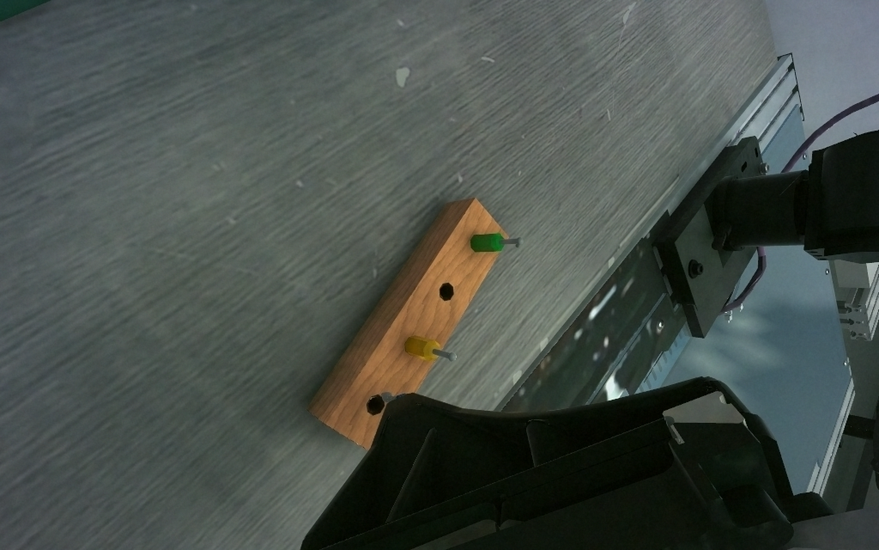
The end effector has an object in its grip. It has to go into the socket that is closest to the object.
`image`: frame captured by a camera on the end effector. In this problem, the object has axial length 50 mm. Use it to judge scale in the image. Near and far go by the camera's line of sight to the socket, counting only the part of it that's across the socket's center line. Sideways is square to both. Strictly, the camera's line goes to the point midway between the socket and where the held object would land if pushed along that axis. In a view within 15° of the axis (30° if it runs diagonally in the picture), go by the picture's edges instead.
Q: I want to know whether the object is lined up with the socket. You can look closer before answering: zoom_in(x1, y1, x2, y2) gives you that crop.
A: zoom_in(330, 360, 430, 460)
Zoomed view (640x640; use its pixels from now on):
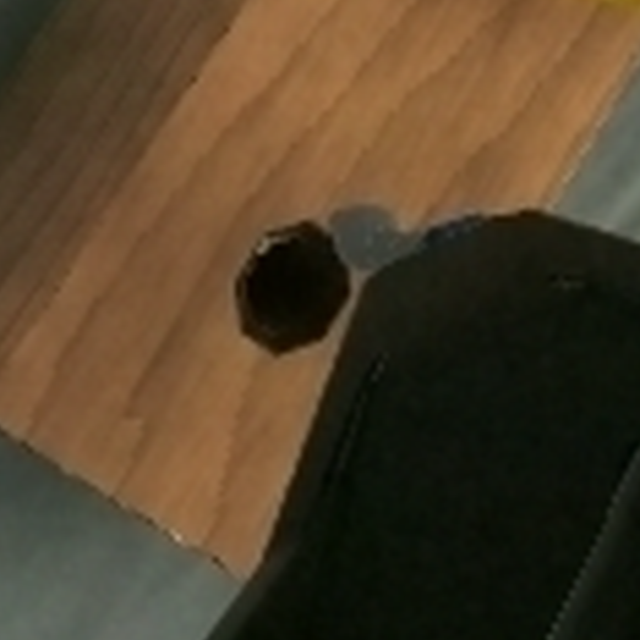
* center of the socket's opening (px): (293, 288)
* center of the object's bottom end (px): (337, 220)
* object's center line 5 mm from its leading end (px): (371, 238)
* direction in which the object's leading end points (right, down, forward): [-0.57, -0.03, 0.82]
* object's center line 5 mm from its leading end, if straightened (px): (372, 238)
